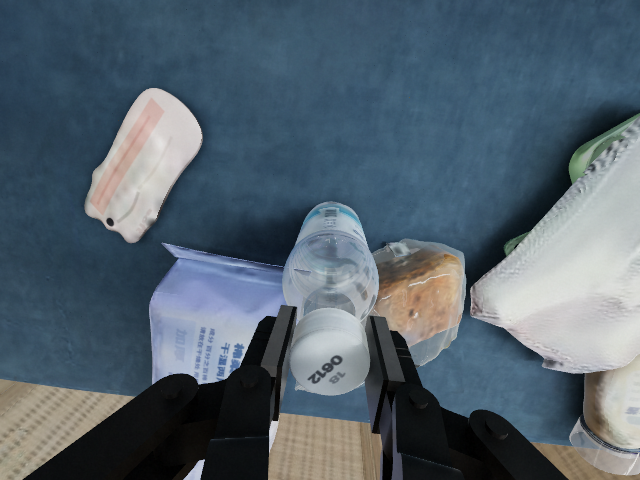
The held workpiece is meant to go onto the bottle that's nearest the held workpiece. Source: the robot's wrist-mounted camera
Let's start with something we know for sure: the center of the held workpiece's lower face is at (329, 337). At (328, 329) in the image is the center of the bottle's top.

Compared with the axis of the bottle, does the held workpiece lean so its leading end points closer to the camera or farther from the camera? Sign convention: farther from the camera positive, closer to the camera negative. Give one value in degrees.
0
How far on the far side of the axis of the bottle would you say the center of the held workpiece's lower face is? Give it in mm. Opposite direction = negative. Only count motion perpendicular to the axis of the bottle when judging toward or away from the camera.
-2.3
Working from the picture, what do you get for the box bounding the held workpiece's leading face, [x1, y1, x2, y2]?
[293, 306, 365, 367]
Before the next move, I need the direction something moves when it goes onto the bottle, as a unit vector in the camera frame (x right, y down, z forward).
[0.05, -0.33, 0.94]
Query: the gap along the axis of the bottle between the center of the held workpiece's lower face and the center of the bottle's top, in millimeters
9.1 mm
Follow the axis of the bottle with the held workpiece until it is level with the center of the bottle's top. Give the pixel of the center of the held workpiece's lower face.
(329, 324)
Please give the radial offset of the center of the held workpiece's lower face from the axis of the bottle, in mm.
2.4 mm
